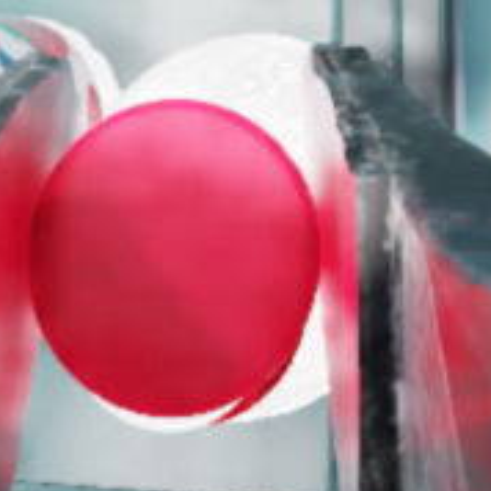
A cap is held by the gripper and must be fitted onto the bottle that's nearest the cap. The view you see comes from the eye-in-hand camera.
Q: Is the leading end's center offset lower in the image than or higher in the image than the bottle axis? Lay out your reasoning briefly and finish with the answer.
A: Leading end at (183, 242), bottle at (166, 316)
Gap along the axis ≈ 3.2 mm
Pushed straight on, it lands at (188, 238)
Its miss has a component of 79.3 px toward the top of the picture
Scale that way ≈ 9.14 px/mm
Offset = 79.3 / 9.14 = 8.7 mm
Answer: Higher

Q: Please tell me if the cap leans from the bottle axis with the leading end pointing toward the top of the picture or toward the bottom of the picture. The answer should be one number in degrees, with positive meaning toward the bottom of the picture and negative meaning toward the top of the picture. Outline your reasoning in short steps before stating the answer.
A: Leading end at (183, 242)
10 mm back along its center line: (174, 249)
If it were straight, that would be at (166, 259)
The difference has a component of 9.7 px toward the top of the picture
At about 10.04 px/mm, that's 9.7 / 10.04 = 1.0 mm
Its rear end leans asin(1.0 / 10) = 6° that way, so its leading end points toward the bottom of the picture
Answer: +6

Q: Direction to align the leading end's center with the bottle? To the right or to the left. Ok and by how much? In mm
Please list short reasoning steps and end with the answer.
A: Leading end at (183, 242), bottle at (166, 316)
Gap along the axis ≈ 3.2 mm
Pushed straight on, it lands at (188, 238)
Its miss has a component of 20.8 px to the right
Scale that way ≈ 8.4 px/mm
Offset = 20.8 / 8.4 = 2.5 mm
Answer: 2.5 mm left

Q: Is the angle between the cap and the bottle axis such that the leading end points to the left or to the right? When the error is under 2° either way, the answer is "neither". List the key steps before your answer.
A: Leading end at (183, 242)
10 mm back along its center line: (174, 249)
If it were straight, that would be at (166, 259)
The difference has a component of 8.1 px to the right
At about 9.26 px/mm, that's 8.1 / 9.26 = 0.9 mm
Its rear end leans asin(0.9 / 10) = 5° that way, so its leading end points to the left
Answer: Left

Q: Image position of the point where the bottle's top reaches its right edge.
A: (272, 319)

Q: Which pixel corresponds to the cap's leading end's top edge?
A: (186, 100)

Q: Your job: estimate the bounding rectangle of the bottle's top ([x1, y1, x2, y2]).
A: [63, 204, 271, 432]

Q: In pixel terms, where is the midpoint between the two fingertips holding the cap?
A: (184, 22)

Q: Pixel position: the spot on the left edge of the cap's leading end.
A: (46, 240)

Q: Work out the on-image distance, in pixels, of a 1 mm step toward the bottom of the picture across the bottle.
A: 9.3
